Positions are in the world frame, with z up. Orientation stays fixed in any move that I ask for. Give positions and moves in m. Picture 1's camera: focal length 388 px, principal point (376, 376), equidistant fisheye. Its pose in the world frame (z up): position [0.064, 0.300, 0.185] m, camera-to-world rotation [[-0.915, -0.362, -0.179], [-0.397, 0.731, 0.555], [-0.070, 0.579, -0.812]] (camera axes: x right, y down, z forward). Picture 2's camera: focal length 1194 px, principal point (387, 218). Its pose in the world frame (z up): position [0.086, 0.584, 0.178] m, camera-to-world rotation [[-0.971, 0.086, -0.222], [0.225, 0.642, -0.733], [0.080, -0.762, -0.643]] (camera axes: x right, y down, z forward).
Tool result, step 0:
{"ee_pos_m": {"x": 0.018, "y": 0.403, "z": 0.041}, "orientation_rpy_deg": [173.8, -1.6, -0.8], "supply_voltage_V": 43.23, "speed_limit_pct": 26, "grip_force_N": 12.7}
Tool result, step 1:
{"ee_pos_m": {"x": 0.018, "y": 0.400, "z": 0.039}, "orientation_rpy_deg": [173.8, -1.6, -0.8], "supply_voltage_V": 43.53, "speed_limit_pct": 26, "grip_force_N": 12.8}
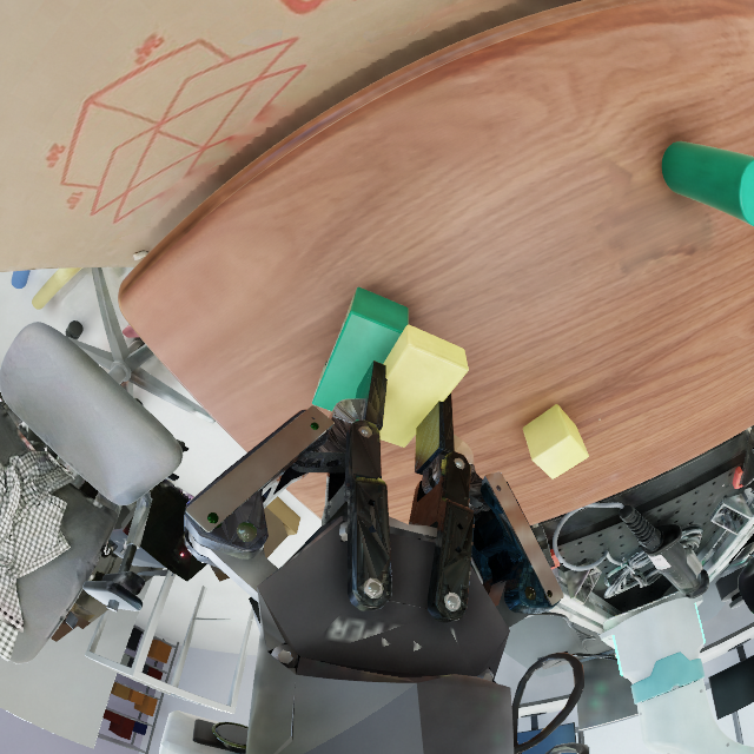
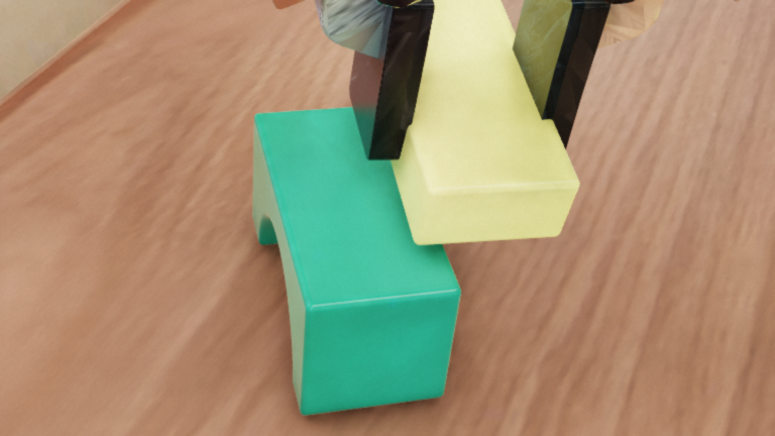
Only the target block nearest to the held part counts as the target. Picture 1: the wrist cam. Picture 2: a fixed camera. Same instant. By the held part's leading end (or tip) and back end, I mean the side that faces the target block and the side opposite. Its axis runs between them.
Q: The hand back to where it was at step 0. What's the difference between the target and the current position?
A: {"x": 0.000, "y": 0.003, "z": 0.002}
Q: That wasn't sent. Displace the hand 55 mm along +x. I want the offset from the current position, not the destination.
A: {"x": 0.055, "y": 0.000, "z": 0.000}
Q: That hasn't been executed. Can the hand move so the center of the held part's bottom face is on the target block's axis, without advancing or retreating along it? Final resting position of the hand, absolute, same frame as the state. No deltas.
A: {"x": 0.041, "y": 0.410, "z": 0.039}
